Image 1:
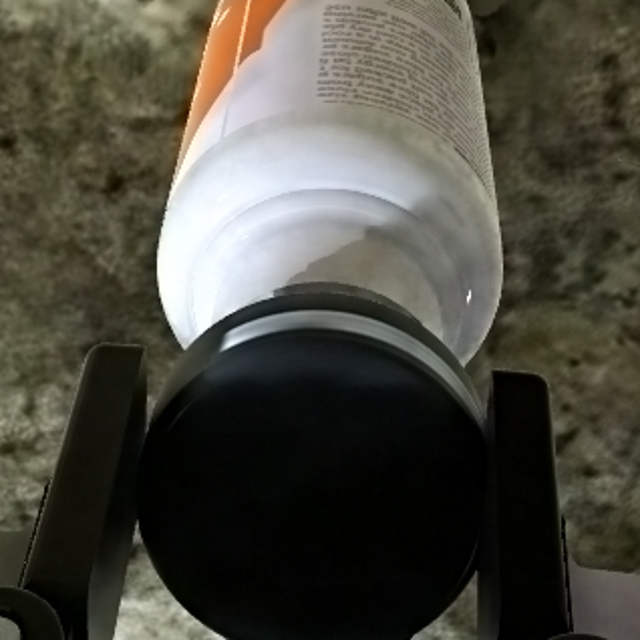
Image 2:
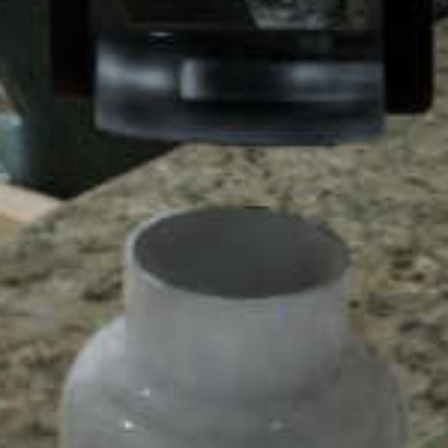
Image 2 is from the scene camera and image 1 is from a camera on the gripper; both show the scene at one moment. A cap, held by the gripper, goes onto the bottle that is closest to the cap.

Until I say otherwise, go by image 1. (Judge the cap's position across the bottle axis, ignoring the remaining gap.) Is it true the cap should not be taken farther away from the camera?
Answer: No
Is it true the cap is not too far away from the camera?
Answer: Yes
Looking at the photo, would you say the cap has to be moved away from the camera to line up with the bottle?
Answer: Yes
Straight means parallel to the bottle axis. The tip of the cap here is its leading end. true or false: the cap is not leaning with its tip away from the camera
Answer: false
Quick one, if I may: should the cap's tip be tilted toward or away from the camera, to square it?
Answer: Toward
